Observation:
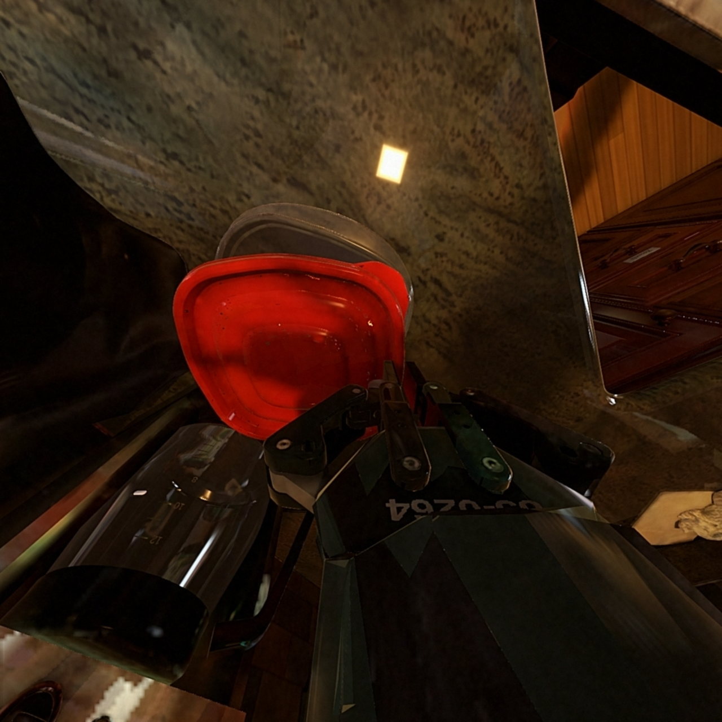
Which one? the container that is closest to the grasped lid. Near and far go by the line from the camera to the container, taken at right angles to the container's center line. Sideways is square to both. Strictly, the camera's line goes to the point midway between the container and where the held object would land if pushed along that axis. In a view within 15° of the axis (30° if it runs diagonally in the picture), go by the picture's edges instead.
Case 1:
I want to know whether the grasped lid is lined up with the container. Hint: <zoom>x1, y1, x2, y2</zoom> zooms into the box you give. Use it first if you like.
<zoom>90, 100, 530, 540</zoom>
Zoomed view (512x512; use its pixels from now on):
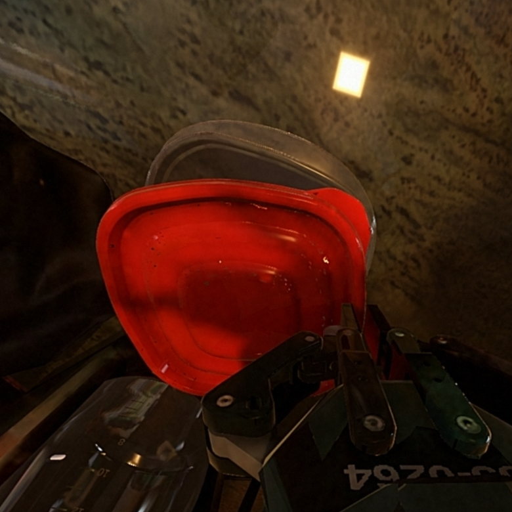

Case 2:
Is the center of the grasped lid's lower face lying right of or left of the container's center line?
right

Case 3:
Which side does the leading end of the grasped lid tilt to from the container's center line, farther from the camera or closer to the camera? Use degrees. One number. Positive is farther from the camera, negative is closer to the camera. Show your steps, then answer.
If it were straight, the grasped lid would be seen about 28° from end-on
It's seen about 36° from end-on
Its rear end leans 36 - 28 = 8° farther from the camera, so its leading end points closer to the camera
Answer: -8

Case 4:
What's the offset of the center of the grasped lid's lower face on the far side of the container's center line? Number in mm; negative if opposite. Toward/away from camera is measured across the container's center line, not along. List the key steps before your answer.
Leading end at (248, 308), container at (251, 272)
Gap along the axis ≈ 18.4 mm
Pushed straight on, it lands at (254, 298)
Its miss has a component of 21.2 px farther from the camera
Scale that way ≈ 1.31 px/mm
Offset = 21.2 / 1.31 = 16.2 mm
Answer: 16.2

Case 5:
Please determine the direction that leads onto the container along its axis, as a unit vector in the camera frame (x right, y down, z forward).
[-0.01, -0.41, 0.91]

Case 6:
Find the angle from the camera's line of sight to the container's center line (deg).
21°

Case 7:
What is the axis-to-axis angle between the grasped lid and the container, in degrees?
8°
